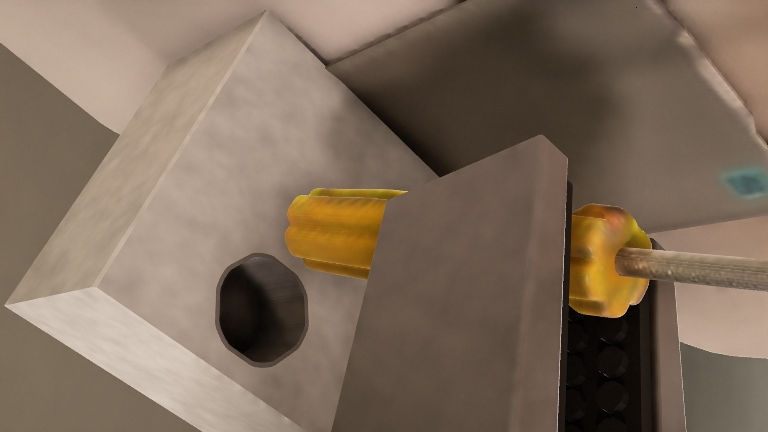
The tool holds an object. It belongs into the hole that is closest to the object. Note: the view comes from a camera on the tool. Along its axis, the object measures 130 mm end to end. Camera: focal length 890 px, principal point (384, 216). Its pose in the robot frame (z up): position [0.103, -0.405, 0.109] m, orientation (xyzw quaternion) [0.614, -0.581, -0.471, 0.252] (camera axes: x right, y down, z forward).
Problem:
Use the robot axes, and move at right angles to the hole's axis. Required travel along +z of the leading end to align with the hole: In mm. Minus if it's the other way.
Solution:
+8.2
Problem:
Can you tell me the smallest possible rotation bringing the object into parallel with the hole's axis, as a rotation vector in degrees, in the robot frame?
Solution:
[9, 7, 2]
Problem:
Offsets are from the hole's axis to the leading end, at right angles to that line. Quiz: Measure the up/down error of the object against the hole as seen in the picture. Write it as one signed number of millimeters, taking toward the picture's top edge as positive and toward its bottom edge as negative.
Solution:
+11.4 mm
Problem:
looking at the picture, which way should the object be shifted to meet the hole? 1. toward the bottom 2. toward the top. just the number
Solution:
1
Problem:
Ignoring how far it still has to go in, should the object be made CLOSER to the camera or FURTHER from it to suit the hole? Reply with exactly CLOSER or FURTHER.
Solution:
FURTHER
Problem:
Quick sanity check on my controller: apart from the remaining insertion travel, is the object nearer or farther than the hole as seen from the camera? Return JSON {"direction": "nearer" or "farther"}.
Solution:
{"direction": "nearer"}
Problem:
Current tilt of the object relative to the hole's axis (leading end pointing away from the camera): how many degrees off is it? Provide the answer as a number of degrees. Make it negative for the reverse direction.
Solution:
+5.6
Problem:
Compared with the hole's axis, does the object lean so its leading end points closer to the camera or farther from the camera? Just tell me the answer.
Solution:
Farther
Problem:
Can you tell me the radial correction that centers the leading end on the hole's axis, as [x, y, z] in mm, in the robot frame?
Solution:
[-6.3, -5.1, 8.2]
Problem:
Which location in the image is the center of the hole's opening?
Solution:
(264, 308)
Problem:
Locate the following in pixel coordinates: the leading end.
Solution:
(313, 227)
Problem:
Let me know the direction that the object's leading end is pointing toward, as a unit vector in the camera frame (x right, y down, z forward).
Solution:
[-0.61, -0.04, 0.79]
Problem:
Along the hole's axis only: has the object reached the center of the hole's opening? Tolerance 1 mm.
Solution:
No
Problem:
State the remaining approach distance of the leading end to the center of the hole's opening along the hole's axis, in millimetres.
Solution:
19.3 mm
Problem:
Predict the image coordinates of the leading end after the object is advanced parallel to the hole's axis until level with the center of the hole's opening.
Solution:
(244, 243)
